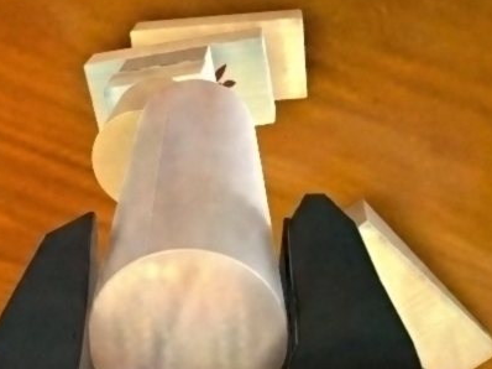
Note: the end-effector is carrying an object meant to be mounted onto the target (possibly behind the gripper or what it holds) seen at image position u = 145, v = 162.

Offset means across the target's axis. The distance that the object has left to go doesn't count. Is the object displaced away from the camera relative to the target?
No
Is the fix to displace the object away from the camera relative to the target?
Yes
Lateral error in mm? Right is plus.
10.0 mm
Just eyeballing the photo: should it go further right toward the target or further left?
It should go further left.
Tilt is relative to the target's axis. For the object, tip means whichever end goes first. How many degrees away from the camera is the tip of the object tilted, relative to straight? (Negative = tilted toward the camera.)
3°
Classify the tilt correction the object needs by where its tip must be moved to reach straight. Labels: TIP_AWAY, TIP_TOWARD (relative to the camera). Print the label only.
TIP_TOWARD
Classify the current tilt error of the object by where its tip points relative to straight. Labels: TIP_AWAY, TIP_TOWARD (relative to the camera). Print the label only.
TIP_AWAY
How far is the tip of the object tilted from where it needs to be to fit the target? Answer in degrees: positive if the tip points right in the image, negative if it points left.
-4°
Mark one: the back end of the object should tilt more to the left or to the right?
left
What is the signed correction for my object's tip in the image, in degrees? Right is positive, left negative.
4°
